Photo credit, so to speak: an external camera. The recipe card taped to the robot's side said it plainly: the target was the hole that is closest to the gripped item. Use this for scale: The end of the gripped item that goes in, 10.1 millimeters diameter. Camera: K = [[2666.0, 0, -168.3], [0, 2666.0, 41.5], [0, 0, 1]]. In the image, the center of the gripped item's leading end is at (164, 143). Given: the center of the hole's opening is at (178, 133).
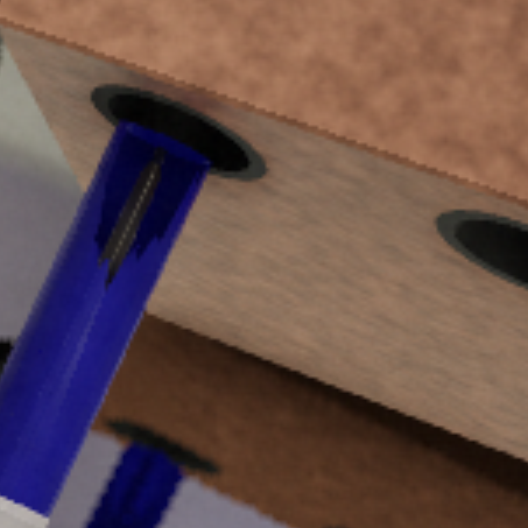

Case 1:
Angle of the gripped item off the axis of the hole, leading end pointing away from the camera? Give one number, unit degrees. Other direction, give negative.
-8.4
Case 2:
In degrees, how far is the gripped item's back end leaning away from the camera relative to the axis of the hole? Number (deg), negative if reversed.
8.4
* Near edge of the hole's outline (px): (188, 112)
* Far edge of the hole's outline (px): (168, 153)
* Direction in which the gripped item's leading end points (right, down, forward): [0.43, -0.89, 0.12]
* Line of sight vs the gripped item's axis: 81.7°
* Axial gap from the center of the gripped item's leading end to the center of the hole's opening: 2.2 mm
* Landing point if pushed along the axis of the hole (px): (173, 124)
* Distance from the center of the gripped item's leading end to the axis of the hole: 2.4 mm
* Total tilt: 8.4°
